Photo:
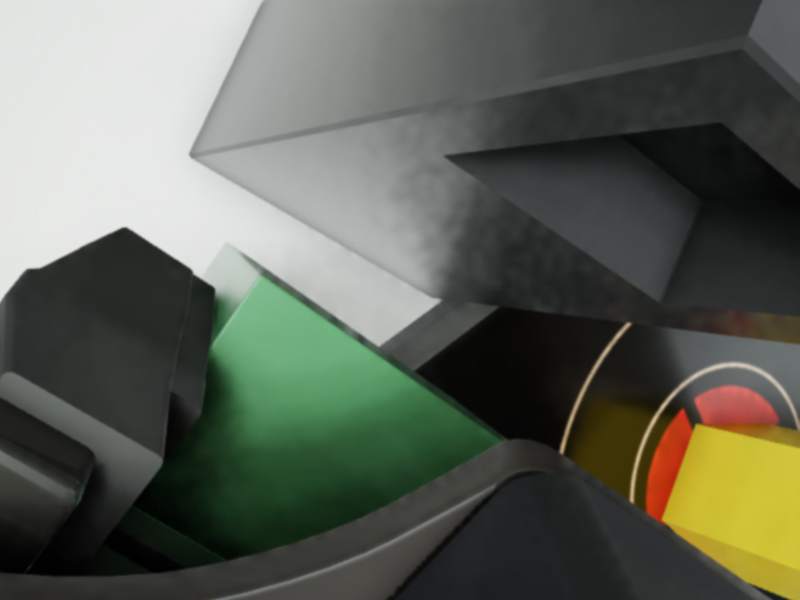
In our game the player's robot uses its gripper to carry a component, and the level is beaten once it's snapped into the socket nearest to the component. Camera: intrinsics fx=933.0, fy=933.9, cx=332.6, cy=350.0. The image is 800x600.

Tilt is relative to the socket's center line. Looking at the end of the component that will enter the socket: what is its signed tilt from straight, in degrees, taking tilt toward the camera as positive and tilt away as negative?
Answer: 6°
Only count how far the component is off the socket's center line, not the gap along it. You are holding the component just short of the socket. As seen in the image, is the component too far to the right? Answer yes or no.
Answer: No
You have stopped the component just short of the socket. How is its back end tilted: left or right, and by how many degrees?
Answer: Left, 12°
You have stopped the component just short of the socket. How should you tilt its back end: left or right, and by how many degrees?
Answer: Right, 12°
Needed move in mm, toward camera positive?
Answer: 1 mm
